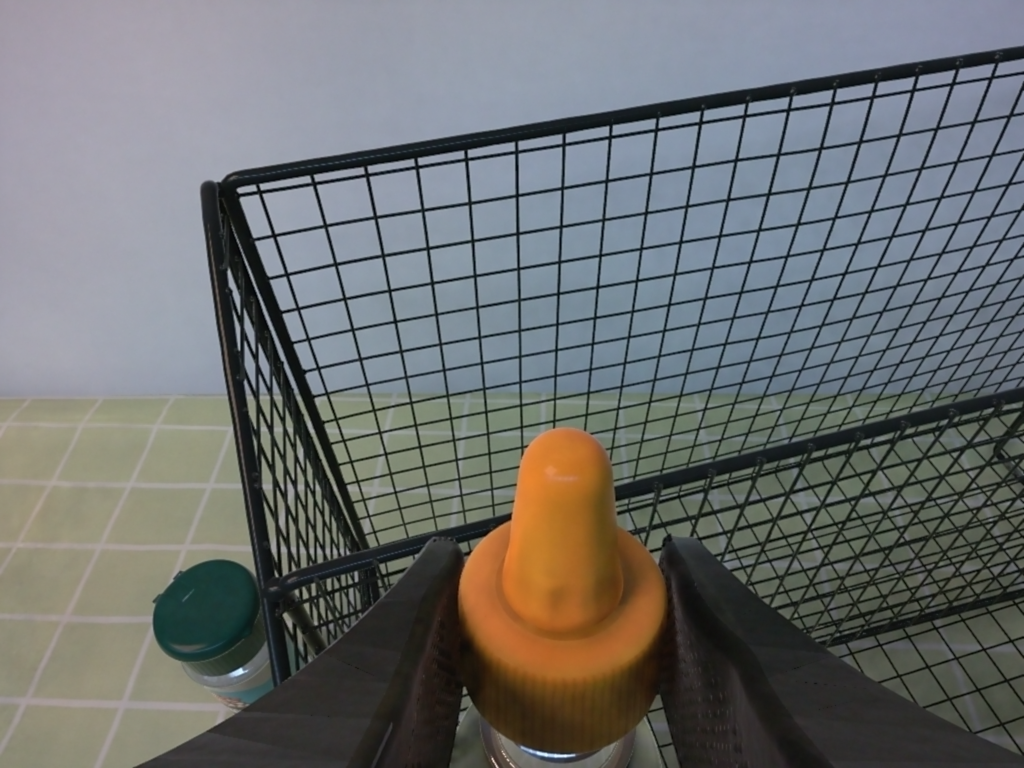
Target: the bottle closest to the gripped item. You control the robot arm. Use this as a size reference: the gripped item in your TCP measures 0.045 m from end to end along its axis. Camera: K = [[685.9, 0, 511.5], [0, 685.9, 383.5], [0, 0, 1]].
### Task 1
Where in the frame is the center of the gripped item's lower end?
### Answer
(559, 656)
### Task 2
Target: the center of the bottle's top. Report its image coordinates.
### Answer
(558, 710)
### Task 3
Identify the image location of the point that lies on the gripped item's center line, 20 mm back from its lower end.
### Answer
(562, 574)
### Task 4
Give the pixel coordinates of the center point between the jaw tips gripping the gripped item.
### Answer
(558, 589)
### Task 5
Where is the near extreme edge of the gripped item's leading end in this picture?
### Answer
(553, 757)
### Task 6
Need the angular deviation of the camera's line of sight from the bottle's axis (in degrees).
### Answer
16 degrees
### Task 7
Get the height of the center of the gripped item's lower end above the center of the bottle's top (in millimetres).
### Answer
37.7 mm
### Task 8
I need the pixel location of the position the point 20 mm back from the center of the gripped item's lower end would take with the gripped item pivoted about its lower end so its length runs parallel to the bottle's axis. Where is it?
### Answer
(562, 603)
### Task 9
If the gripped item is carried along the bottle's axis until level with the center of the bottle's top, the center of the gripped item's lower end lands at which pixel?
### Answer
(556, 725)
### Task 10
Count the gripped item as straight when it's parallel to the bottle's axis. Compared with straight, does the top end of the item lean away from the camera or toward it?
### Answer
away
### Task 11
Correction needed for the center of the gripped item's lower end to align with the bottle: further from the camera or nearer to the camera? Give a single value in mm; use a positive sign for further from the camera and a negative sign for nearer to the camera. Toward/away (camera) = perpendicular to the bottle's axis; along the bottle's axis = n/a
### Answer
2.7
